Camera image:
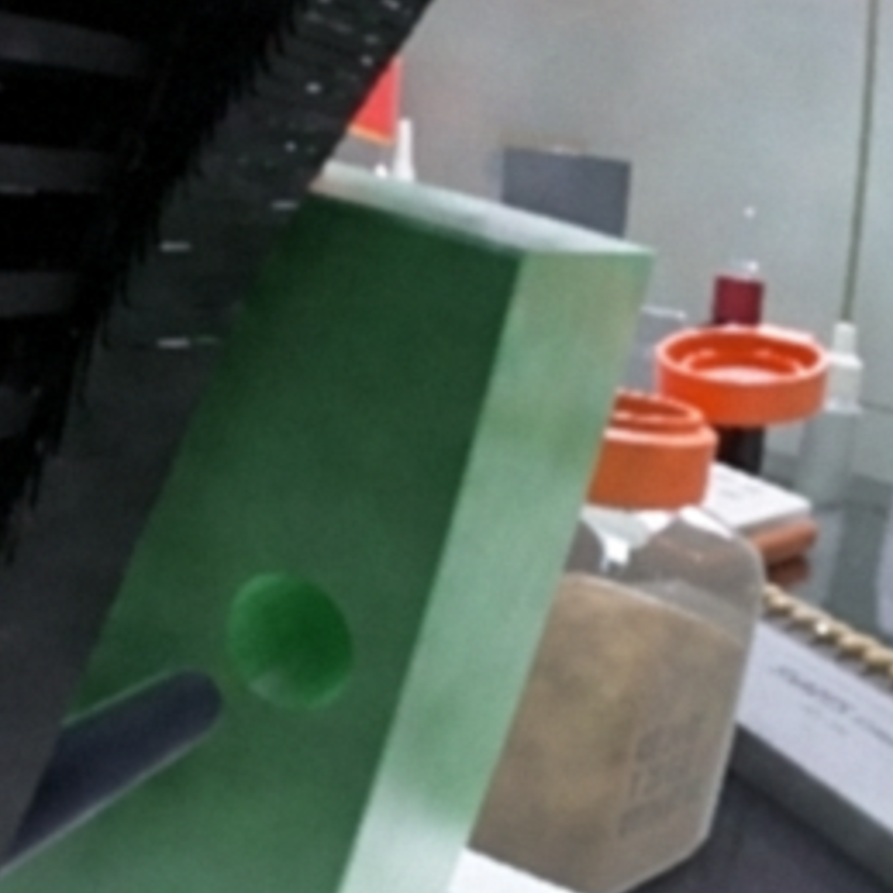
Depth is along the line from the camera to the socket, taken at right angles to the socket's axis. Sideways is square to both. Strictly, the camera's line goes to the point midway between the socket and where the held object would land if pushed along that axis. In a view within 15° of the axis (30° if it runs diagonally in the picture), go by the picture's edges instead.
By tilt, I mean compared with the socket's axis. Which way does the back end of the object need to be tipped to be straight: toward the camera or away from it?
The back end needs to be tipped toward the camera.
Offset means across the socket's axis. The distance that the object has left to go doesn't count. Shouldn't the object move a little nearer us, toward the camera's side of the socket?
Yes
